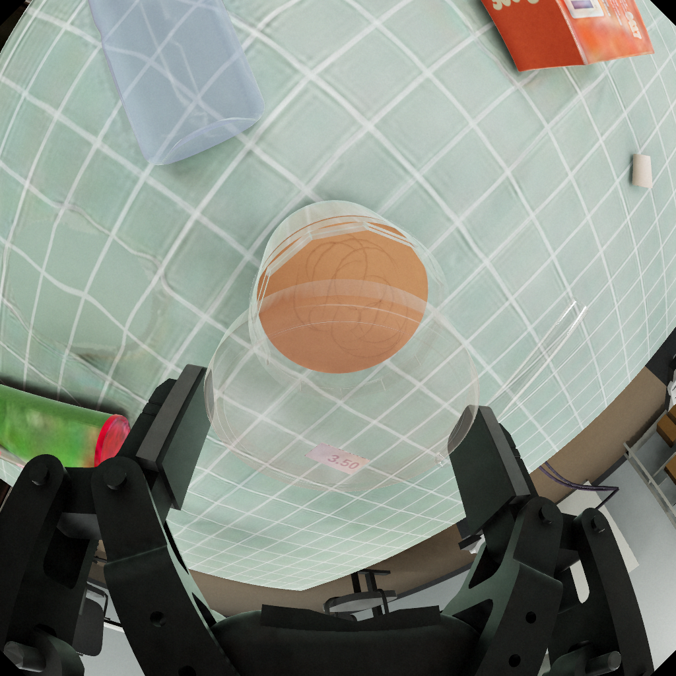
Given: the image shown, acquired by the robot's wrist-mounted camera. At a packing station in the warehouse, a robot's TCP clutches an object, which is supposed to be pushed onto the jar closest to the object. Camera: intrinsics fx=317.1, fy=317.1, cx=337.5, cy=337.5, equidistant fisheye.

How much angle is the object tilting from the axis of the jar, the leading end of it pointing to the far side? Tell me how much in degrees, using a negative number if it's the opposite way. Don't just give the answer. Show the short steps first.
Leading end at [341, 401]
10 mm back along its center line: [341, 425]
If it were straight, that would be at [346, 424]
The difference has a component of 0.2 px to the far side
At about 2.26 px/mm, that's 0.2 / 2.26 = 0.1 mm
Its back end leans asin(0.1 / 10) = 1° that way, so its leading end points to the near side
Final answer: -1
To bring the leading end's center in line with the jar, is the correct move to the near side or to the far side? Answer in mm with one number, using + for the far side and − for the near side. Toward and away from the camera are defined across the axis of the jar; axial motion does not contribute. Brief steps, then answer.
Leading end at [341, 401], jar at [353, 325]
Gap along the axis ≈ 29.4 mm
Pushed straight on, it lands at [330, 349]
Its miss has a component of 16.5 px to the far side
Scale that way ≈ 2.2 px/mm
Offset = 16.5 / 2.2 = 7.5 mm
Final answer: -7.5
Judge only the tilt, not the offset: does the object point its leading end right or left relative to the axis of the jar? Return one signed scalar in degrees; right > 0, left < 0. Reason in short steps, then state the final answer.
Leading end at [341, 401]
10 mm back along its center line: [341, 425]
If it were straight, that would be at [346, 424]
The difference has a component of 5.3 px left
At about 3.43 px/mm, that's 5.3 / 3.43 = 1.5 mm
Its back end leans asin(1.5 / 10) = 9° that way, so its leading end points right
Final answer: +9
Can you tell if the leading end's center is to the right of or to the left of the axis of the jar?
Left
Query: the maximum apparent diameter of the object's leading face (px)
258
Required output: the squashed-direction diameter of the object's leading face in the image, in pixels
190
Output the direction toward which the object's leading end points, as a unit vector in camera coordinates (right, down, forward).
[0.01, -0.57, 0.82]
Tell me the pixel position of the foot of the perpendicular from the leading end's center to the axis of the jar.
[371, 374]
